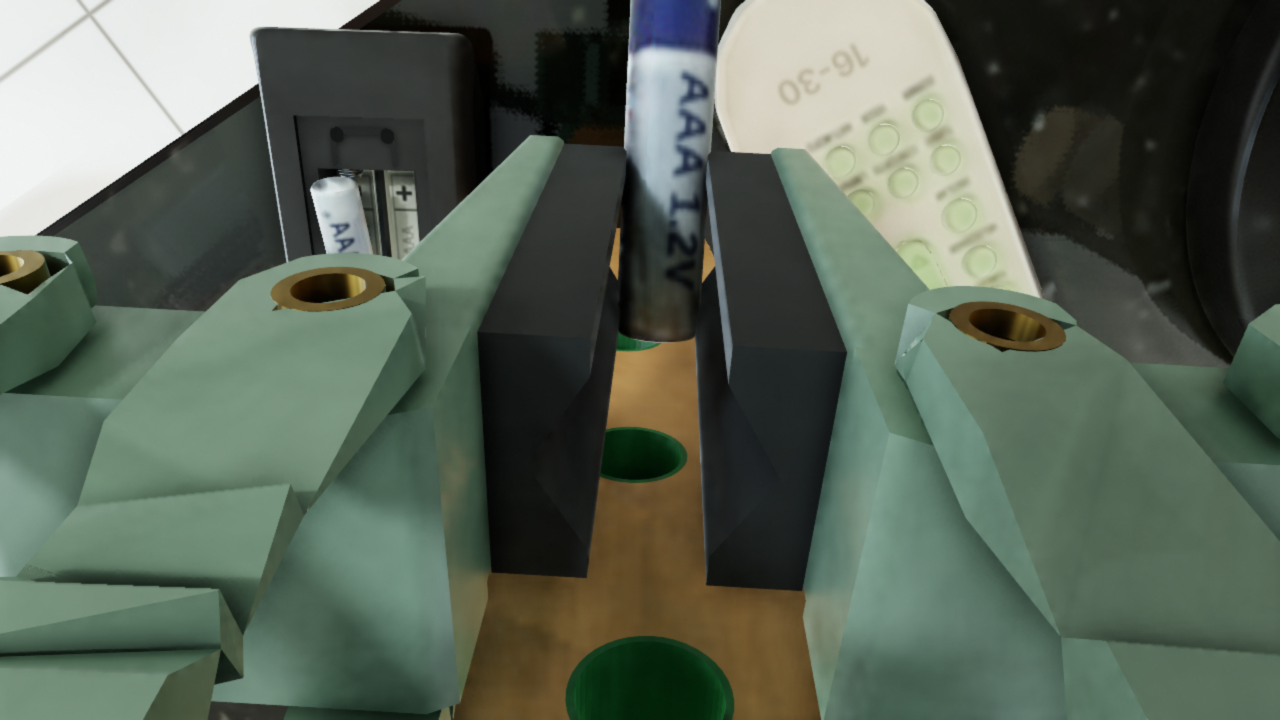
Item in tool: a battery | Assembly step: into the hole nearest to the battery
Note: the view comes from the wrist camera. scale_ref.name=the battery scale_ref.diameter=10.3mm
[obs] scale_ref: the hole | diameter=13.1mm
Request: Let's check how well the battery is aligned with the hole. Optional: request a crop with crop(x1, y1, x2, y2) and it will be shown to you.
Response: crop(190, 0, 850, 660)
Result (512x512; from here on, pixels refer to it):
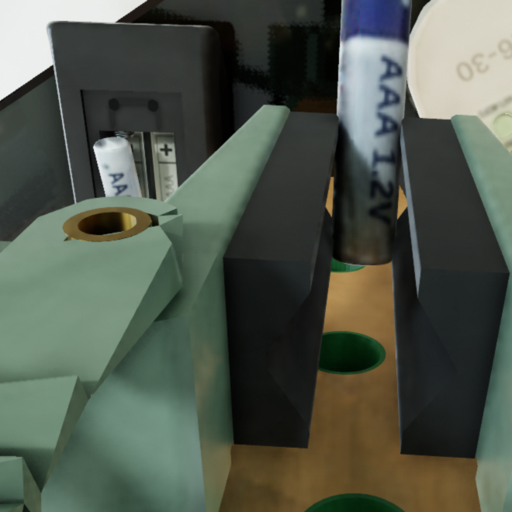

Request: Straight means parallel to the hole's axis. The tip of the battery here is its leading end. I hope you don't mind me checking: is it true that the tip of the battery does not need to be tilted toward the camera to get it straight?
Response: Yes

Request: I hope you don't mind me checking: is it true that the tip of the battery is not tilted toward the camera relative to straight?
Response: No

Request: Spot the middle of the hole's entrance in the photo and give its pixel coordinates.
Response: [343, 351]

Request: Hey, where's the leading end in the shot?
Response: [362, 261]

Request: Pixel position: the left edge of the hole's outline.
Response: [304, 349]

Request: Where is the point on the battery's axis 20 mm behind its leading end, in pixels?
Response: [369, 133]

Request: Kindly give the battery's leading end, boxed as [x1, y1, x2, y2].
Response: [330, 255, 394, 267]

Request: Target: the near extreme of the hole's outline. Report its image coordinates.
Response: [341, 372]

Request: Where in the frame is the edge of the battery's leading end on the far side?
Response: [362, 255]

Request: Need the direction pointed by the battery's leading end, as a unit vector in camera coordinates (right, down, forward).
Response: [-0.05, 0.97, 0.22]

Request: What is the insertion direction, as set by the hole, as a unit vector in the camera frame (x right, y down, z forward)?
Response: [-0.04, 0.91, 0.40]

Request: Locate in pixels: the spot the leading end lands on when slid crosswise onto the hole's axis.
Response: [347, 261]

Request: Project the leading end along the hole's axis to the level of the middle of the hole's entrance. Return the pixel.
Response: [357, 350]
